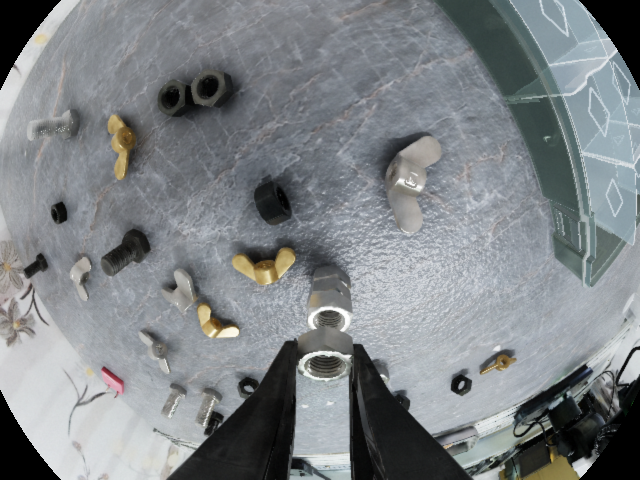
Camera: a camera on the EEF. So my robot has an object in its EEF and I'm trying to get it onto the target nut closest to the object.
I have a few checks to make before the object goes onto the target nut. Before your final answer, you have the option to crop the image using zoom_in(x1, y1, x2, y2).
zoom_in(250, 270, 380, 400)
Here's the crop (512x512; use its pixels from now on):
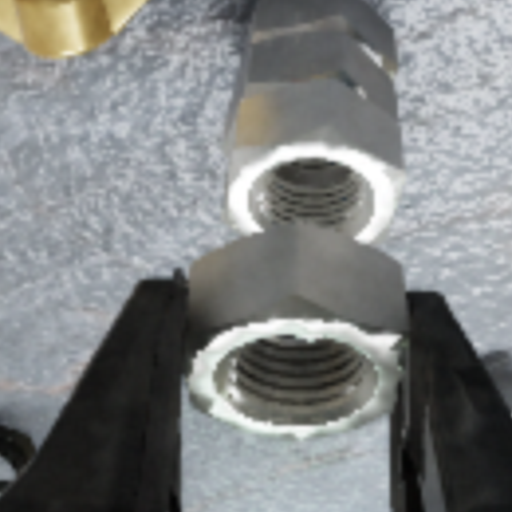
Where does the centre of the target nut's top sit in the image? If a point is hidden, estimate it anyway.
(310, 204)
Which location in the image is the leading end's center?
(296, 295)
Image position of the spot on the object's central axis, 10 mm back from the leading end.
(296, 362)
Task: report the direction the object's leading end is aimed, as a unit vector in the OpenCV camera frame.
[0.02, -0.40, 0.92]
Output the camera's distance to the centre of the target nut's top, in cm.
13.2 cm
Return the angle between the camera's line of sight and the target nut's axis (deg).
43
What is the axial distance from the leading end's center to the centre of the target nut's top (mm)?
21.1
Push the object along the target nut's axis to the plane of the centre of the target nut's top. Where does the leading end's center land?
(301, 177)
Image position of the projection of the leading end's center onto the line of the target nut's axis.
(307, 322)
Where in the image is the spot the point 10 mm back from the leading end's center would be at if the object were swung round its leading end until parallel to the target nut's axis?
(293, 362)
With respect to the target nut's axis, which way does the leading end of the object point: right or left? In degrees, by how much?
1 deg left
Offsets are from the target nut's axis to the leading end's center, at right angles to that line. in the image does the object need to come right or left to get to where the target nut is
right
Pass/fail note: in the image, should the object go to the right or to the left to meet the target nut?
To the right
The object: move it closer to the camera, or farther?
Farther
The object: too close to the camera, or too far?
Too close
